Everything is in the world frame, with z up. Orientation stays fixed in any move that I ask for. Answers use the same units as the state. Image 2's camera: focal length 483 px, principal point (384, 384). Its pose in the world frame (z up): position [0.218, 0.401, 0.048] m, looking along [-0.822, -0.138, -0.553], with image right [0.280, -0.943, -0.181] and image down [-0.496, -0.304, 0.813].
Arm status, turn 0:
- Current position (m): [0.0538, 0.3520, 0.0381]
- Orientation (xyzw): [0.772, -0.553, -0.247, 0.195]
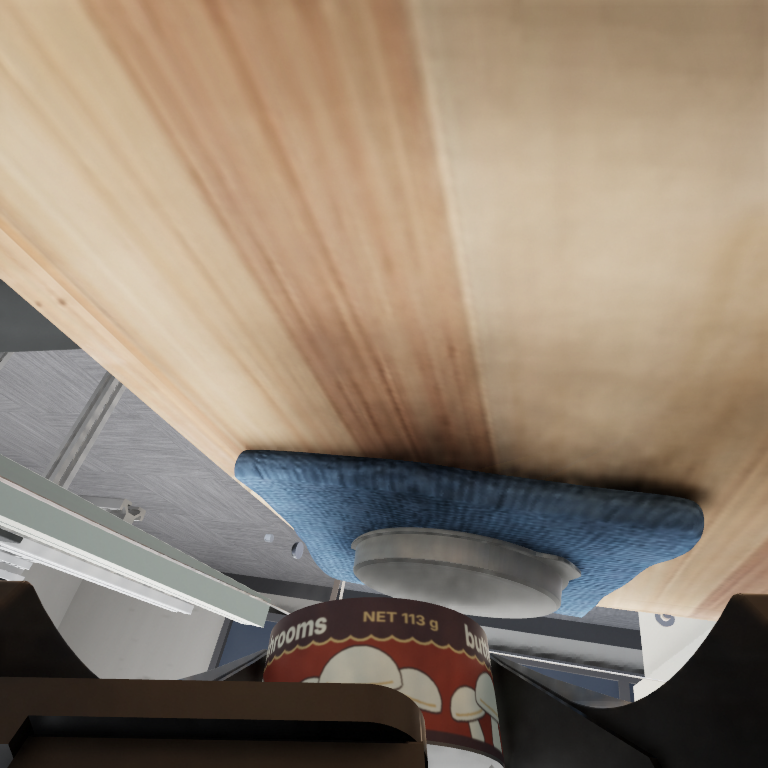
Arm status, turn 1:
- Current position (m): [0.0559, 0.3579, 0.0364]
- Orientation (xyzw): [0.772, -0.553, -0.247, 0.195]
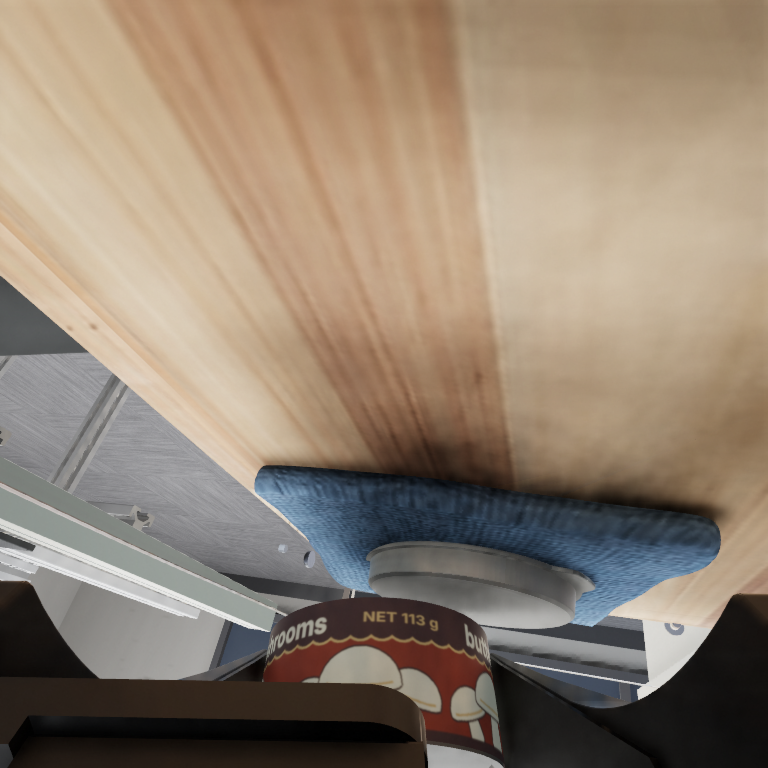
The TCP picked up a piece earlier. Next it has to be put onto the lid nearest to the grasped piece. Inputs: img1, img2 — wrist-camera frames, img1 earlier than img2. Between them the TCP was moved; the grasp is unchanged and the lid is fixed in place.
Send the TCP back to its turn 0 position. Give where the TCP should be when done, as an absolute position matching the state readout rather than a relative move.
[0.0538, 0.3520, 0.0381]
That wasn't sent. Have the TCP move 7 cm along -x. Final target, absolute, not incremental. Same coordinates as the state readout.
[-0.0141, 0.3579, 0.0364]
